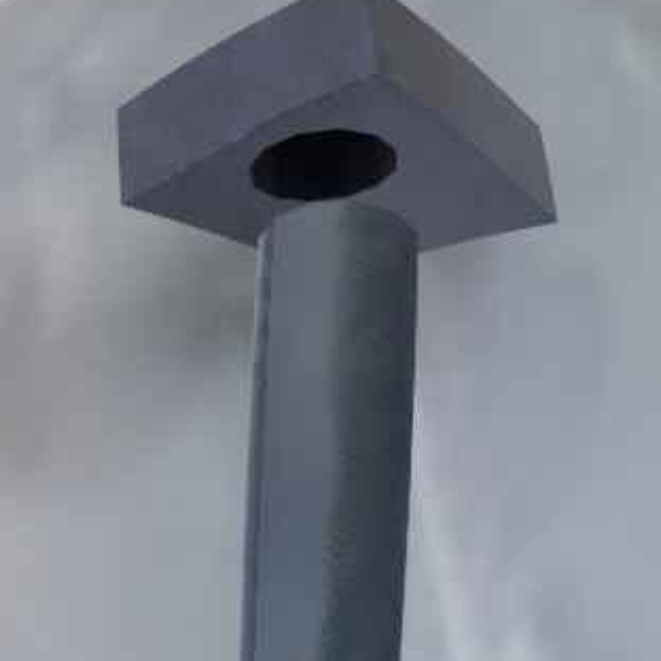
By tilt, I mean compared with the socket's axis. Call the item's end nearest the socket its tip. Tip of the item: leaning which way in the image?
Right
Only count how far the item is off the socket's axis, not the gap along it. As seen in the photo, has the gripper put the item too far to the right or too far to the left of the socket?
It has put it too far to the right.
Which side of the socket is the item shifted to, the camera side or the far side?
The camera side, 19 mm.
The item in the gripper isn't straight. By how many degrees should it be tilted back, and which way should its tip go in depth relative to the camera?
5°, tip toward the camera
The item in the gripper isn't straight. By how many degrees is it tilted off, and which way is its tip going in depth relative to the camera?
5°, tip away from the camera
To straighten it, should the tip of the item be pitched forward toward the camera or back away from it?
The tip should be pitched forward toward the camera.
